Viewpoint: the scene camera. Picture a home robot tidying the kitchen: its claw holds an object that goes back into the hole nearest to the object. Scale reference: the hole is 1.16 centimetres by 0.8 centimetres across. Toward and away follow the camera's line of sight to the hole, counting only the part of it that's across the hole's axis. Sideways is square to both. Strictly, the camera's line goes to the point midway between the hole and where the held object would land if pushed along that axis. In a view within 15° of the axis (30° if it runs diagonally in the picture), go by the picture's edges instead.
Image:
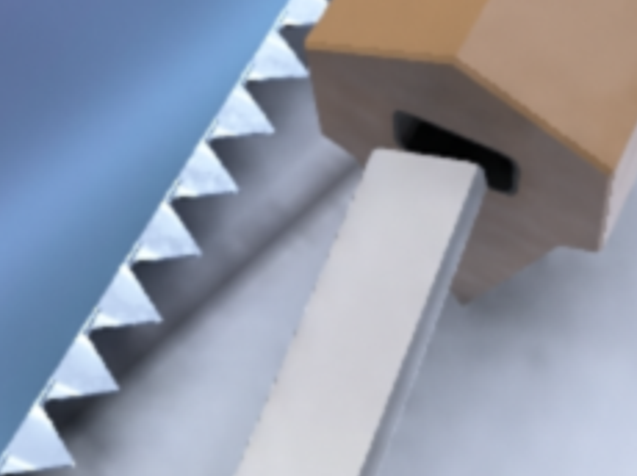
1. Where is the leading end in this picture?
(432, 165)

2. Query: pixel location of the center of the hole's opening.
(456, 154)

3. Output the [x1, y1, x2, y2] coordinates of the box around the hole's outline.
[397, 109, 514, 196]

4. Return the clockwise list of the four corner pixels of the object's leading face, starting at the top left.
(372, 135), (481, 163), (489, 193), (385, 166)

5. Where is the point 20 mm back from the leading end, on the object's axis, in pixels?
(342, 389)

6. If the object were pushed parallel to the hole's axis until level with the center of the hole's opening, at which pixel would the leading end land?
(456, 122)

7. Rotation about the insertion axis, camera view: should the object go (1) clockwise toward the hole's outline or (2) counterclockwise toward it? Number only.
1

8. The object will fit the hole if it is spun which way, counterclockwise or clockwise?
clockwise

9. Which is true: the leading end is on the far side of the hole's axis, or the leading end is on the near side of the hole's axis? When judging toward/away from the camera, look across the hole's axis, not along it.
near side

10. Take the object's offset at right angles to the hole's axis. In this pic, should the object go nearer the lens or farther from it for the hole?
Farther

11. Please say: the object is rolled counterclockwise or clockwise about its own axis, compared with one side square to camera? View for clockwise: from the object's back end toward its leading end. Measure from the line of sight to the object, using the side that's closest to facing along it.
counterclockwise

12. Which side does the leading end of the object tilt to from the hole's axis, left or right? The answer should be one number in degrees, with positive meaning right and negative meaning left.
-7

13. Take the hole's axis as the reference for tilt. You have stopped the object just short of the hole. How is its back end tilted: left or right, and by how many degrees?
Right, 7°
